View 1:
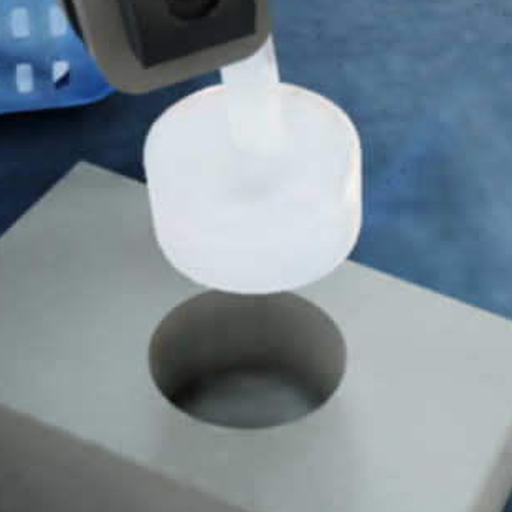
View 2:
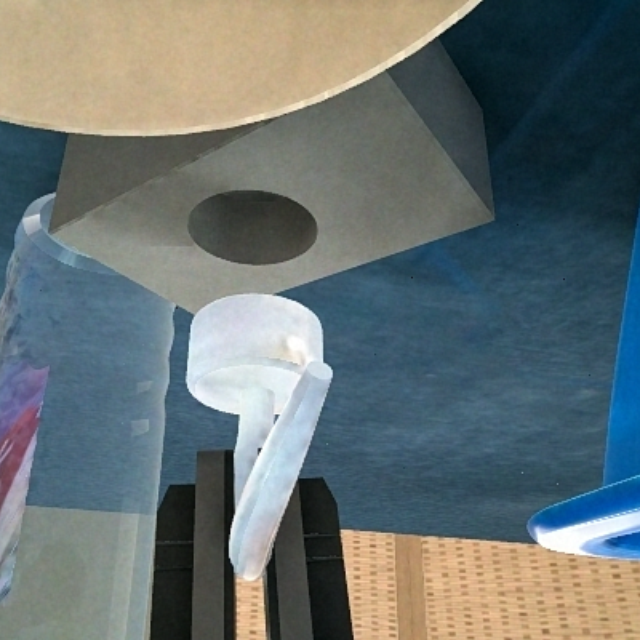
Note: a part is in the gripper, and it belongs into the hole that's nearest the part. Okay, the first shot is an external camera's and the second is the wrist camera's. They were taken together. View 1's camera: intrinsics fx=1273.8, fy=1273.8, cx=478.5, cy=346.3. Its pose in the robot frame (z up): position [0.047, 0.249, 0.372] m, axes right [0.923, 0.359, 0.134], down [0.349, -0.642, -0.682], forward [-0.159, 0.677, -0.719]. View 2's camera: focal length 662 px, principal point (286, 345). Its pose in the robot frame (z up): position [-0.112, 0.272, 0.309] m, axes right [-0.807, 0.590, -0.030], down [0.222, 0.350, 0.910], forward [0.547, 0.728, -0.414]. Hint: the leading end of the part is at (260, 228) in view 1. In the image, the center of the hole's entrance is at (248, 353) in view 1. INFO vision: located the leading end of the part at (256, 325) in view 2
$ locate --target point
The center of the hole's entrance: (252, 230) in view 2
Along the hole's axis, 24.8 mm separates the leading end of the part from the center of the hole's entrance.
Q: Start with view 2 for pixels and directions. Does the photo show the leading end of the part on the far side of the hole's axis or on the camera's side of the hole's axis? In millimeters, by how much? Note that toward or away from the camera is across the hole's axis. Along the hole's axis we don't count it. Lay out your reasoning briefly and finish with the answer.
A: View 2: leading end at (256, 325), hole at (252, 230)
View 1: leading end at (260, 228), hole at (248, 353)
Let g be the gap along the axis, d the offset away from view 2's camera, and s the offset to the right in view 2
s ≈ 2.3 mm
In view 2 it looks 22.0 mm out along the axis: 0.83 g + 0.56 d = 22.0
In view 1 it looks 1.6 mm across the axis (right is positive): 0.93 d - 0.37 s = 1.6
Solving: g = 24.7 mm, d = 2.6 mm
=> Far side, 2.6 mm
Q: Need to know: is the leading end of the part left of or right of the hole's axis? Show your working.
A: Leading end at (256, 325), hole at (252, 230)
Gap along the axis ≈ 24.8 mm
Pushed straight in, it lands at (261, 237)
Its miss has a component of 9.1 px right
Scale that way ≈ 4.0 px/mm
Offset = 9.1 / 4.0 = 2.3 mm
=> Right
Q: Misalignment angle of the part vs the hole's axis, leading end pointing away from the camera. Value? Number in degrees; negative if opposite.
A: 4
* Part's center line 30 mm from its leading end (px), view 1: (244, 64)
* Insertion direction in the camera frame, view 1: [-0.13, 0.68, 0.72]
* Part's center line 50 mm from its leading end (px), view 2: (252, 540)
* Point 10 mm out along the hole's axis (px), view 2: (250, 265)
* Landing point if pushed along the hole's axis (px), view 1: (258, 339)
